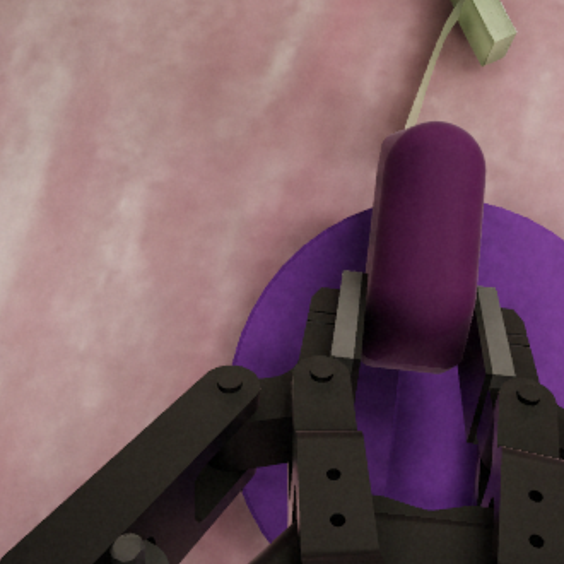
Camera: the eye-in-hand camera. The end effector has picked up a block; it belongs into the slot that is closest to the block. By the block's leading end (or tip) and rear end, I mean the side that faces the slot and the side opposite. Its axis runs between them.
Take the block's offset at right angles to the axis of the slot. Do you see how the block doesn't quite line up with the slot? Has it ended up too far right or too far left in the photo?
It's ended up too far left.
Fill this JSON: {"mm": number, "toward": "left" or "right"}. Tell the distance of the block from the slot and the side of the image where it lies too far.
{"mm": 9.7, "toward": "left"}
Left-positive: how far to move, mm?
-9.7 mm
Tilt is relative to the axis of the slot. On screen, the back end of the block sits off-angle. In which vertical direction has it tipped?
Up
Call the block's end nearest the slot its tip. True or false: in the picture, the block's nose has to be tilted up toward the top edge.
True
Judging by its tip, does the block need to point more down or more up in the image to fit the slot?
up
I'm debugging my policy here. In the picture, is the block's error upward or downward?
Upward
